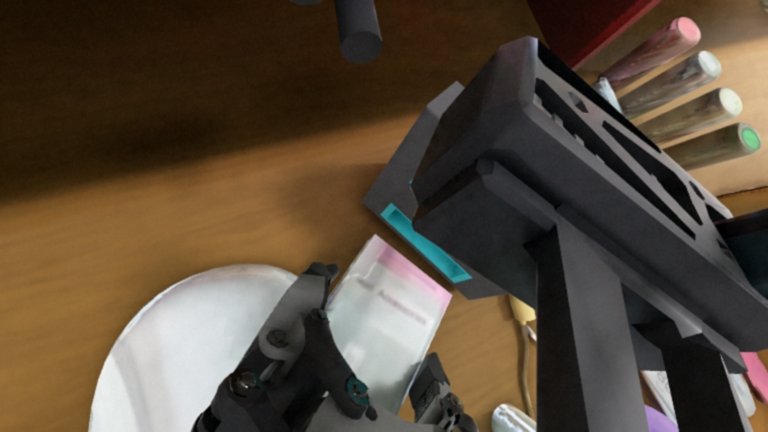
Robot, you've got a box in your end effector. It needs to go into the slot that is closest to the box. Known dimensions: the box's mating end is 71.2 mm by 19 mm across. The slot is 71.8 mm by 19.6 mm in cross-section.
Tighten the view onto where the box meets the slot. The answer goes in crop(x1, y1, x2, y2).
crop(270, 130, 510, 370)
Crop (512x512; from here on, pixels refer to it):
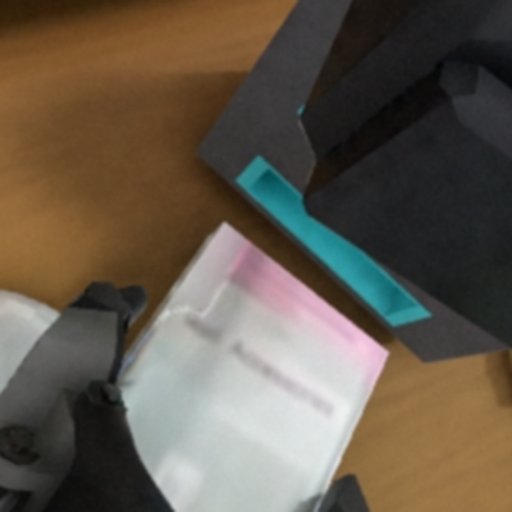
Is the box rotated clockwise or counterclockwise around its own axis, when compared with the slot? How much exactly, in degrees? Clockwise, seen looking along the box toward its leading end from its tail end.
0.5° clockwise
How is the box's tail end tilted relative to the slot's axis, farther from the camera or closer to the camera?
Farther
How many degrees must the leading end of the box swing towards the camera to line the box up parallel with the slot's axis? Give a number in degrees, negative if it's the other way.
-5.5
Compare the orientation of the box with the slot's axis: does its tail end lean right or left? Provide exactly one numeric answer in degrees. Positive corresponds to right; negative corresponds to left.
3.7
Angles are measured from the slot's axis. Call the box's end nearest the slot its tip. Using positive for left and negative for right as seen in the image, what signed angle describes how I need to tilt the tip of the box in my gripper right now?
-3.7°
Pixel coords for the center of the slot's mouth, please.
(329, 245)
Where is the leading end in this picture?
(295, 292)
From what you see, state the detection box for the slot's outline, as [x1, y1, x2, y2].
[247, 167, 417, 315]
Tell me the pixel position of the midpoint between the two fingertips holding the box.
(203, 418)
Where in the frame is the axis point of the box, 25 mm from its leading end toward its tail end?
(258, 353)
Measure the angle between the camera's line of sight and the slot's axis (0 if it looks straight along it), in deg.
57.1
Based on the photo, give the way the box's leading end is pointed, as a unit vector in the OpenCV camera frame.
[0.53, -0.71, 0.46]
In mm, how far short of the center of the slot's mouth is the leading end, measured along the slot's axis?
22.7 mm
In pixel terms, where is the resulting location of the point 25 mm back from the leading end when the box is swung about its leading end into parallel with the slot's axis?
(255, 348)
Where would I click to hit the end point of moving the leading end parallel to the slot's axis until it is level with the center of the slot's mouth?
(327, 247)
